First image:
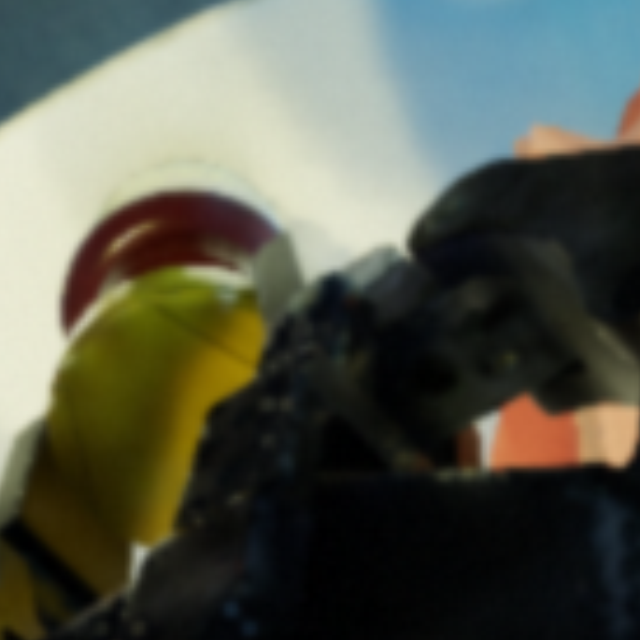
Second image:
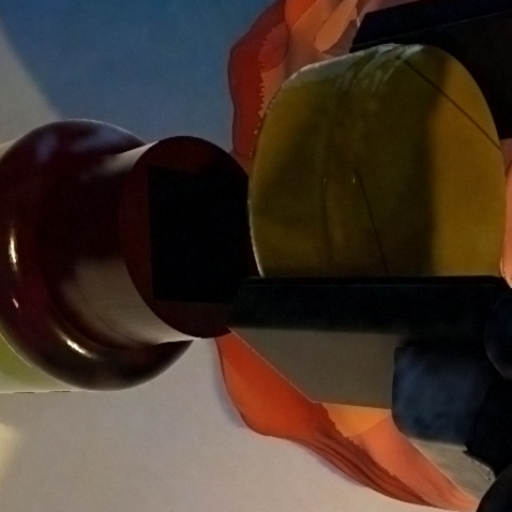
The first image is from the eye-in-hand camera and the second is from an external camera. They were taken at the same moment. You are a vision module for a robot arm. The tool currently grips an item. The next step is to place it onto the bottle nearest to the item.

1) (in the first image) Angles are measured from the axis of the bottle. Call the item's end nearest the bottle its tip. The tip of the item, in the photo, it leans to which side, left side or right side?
left

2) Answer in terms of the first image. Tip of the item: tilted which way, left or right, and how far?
2° to the left

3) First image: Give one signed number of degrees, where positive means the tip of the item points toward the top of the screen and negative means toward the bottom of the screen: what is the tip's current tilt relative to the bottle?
6

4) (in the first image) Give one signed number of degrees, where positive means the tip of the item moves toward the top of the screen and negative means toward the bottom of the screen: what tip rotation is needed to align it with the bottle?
-6

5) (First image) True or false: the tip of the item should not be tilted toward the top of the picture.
True
